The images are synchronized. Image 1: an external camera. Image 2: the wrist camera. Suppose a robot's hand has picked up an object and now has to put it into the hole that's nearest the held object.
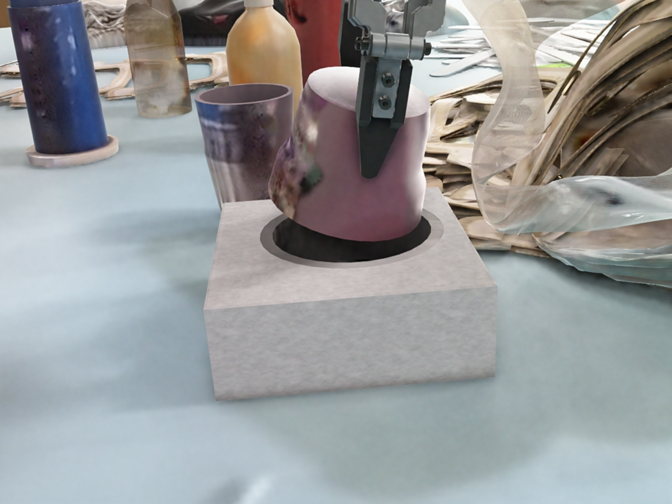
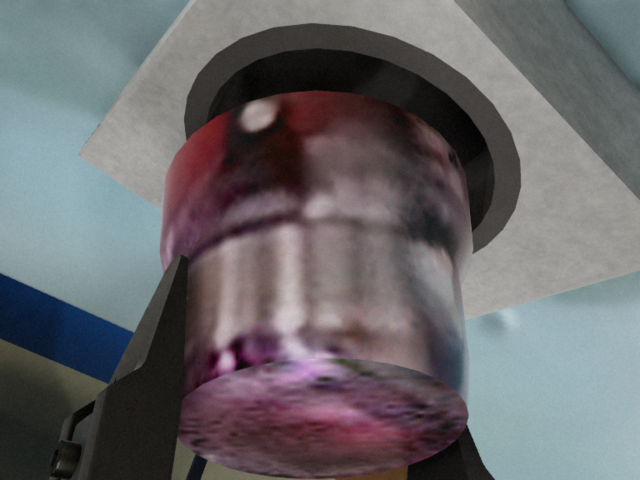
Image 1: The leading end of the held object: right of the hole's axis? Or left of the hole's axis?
Left

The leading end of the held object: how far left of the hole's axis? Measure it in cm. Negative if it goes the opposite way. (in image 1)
+0.24

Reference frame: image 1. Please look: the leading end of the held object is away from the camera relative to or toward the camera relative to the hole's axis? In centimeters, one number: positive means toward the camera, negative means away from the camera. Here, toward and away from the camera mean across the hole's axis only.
-0.29

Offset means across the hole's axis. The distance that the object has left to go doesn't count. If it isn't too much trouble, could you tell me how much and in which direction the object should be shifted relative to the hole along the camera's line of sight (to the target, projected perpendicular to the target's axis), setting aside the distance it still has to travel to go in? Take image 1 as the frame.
2.9 mm toward the camera

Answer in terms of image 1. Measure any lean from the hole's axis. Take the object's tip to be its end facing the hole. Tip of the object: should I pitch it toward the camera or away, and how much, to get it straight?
Toward, 9°

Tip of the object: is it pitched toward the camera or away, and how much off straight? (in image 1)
Away, 9°

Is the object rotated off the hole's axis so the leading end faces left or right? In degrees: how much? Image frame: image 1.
Left, 14 deg

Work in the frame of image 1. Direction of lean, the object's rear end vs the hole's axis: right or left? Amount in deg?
Right, 14 deg

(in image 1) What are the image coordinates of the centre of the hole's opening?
(351, 229)

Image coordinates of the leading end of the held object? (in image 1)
(345, 198)

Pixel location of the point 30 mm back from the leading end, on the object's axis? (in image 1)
(356, 147)

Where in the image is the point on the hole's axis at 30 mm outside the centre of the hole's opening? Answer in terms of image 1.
(348, 176)

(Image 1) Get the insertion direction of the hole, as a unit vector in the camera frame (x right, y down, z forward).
[0.05, 0.92, 0.40]

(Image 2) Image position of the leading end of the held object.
(315, 215)

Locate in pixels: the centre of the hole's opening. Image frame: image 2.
(343, 174)

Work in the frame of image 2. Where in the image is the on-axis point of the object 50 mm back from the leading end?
(319, 382)

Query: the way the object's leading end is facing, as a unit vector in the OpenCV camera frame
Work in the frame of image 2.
[-0.02, -0.77, 0.64]

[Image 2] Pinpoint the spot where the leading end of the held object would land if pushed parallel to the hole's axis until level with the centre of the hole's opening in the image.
(331, 171)

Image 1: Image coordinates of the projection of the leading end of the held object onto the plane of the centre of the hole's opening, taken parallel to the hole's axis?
(346, 228)

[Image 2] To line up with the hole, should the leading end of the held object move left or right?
Right
